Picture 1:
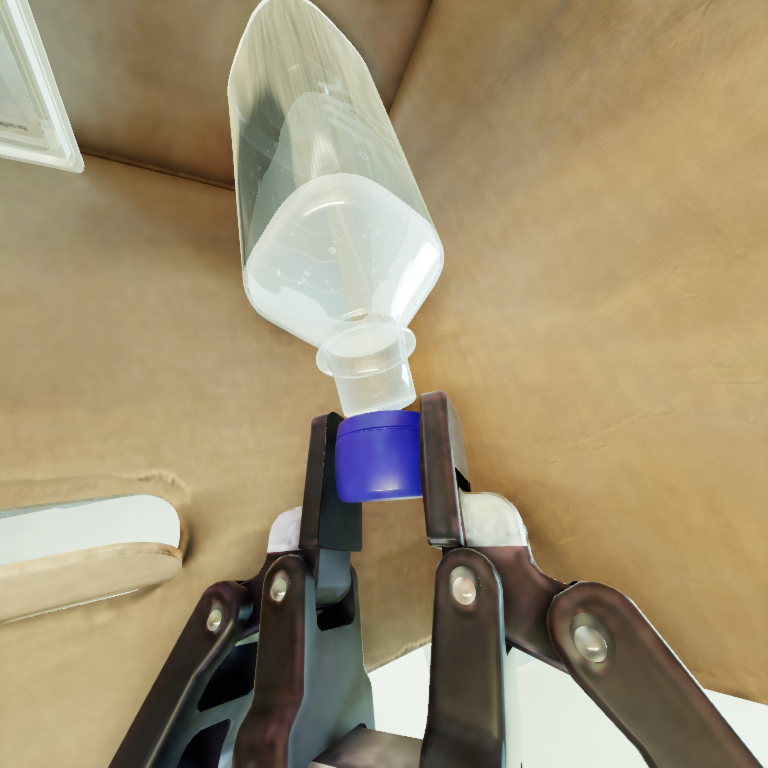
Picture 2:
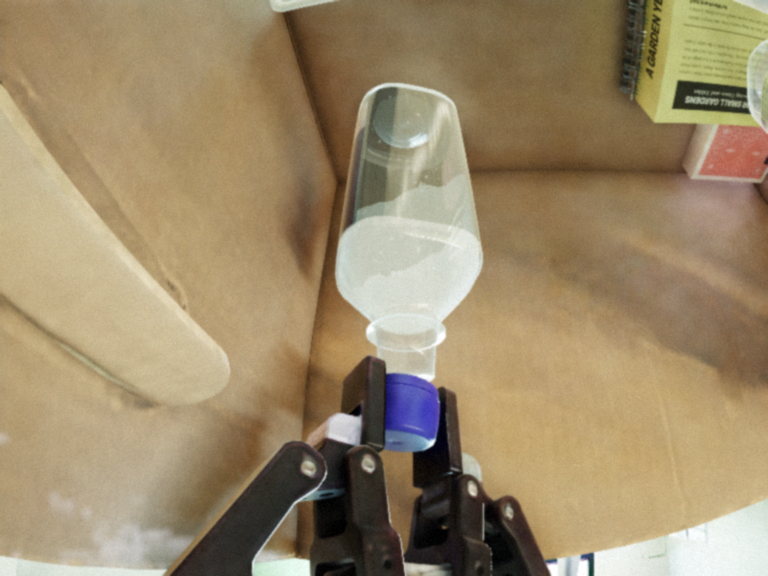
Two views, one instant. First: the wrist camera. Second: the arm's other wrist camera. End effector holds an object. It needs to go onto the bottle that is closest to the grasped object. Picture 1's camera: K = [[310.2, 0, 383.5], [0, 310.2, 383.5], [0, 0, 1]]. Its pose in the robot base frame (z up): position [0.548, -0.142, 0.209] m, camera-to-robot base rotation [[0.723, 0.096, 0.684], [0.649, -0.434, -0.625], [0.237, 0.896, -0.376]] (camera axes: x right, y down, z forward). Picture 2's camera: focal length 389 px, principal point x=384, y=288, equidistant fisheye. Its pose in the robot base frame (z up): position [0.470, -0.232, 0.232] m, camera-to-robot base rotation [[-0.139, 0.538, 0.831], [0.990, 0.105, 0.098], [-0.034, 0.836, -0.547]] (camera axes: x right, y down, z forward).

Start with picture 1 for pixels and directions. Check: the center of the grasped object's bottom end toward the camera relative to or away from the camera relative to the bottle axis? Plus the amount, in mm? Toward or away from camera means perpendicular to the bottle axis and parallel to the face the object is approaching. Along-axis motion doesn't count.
1.7 mm away

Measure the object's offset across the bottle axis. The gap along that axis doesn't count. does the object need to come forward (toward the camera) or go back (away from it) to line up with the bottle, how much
forward, 1.7 mm

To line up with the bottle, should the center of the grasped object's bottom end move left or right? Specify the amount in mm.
0.1 mm left

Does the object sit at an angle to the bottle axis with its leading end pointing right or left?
right

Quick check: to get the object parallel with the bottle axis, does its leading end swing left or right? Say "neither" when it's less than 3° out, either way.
left
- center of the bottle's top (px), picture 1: x=380, y=405
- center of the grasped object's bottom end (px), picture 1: x=385, y=423
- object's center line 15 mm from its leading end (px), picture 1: x=388, y=474
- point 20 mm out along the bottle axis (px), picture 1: x=396, y=471
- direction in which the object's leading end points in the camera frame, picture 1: [-0.07, -0.93, 0.37]
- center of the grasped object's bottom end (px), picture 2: x=402, y=389
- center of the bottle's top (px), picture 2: x=406, y=376
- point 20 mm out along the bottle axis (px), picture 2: x=405, y=425
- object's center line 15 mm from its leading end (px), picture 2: x=397, y=424
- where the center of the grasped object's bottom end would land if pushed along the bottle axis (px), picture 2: x=402, y=377
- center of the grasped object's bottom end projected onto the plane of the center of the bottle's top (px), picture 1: x=381, y=407
